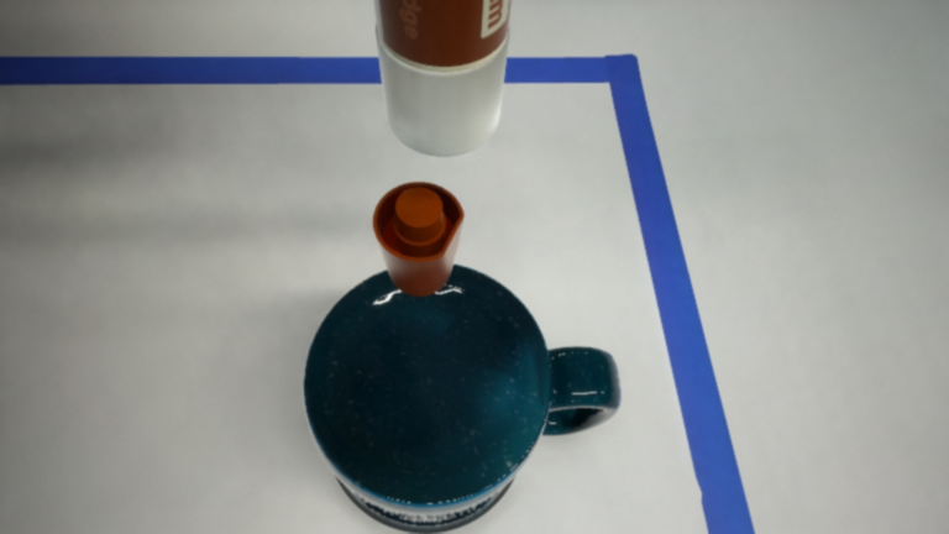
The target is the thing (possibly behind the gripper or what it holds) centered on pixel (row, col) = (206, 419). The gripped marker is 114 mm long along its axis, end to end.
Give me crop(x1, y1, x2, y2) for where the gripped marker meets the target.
crop(220, 0, 610, 390)
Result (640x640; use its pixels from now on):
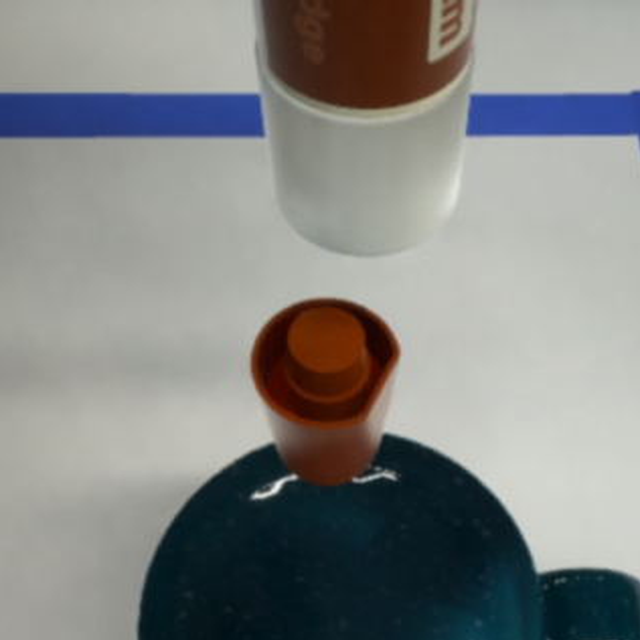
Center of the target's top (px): x=326, y=338
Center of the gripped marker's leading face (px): x=365, y=185
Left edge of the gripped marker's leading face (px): x=271, y=183
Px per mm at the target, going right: 8.4
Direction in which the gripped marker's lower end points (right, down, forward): [-0.05, 0.48, 0.88]
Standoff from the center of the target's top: 26.1 mm
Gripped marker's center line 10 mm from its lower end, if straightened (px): x=369, y=108
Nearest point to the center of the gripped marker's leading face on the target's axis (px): x=325, y=194
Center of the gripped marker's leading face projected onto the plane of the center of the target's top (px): x=358, y=329
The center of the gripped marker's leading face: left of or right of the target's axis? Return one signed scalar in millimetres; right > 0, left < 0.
3.8
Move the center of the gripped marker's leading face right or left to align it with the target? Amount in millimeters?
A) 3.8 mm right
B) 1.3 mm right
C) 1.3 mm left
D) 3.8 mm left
D
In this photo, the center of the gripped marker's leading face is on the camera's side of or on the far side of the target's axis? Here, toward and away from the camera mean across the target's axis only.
Far side
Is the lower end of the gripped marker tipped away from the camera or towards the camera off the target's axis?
Towards
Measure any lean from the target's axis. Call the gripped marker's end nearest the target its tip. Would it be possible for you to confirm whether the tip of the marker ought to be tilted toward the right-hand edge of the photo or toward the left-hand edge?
It ought to be tilted toward the left-hand edge.
